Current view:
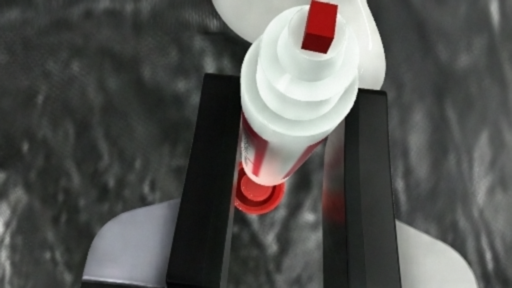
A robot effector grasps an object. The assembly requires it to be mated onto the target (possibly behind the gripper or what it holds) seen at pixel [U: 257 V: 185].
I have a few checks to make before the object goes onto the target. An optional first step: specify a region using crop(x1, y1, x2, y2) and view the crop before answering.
crop(200, 90, 360, 250)
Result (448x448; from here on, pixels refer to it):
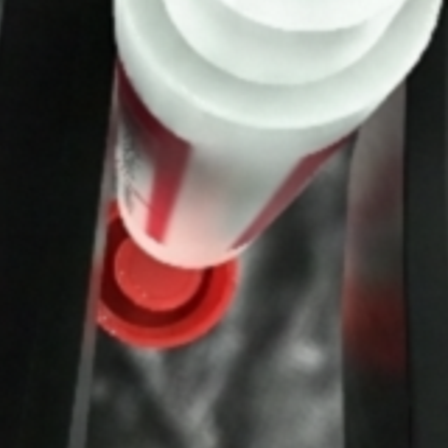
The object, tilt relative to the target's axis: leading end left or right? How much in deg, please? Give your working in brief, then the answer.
Leading end at [193, 193]
50 mm back along its center line: [223, 113]
If it were straight, that would be at [254, 165]
The difference has a component of 30.6 px left
At about 12.65 px/mm, that's 30.6 / 12.65 = 2.4 mm
Its tail end leans asin(2.4 / 50) = 3° that way, so its leading end points right
Final answer: 3 degrees right
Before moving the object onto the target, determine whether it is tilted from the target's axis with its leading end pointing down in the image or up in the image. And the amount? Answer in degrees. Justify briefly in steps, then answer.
Leading end at [193, 193]
50 mm back along its center line: [223, 113]
If it were straight, that would be at [254, 165]
The difference has a component of 51.6 px up in the image
At about 12.69 px/mm, that's 51.6 / 12.69 = 4.1 mm
Its tail end leans asin(4.1 / 50) = 5° that way, so its leading end points down in the image
Final answer: 5 degrees down
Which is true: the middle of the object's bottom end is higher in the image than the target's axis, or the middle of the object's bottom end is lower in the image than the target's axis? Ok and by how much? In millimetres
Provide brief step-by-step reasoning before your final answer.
Leading end at [193, 193], target at [160, 267]
Gap along the axis ≈ 1.3 mm
Pushed straight on, it lands at [192, 193]
Its miss has a component of 73.7 px up in the image
Scale that way ≈ 8.92 px/mm
Offset = 73.7 / 8.92 = 8.3 mm
Final answer: 8.3 mm higher
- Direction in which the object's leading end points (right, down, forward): [-0.02, 0.15, 0.99]
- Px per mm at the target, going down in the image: 9.0
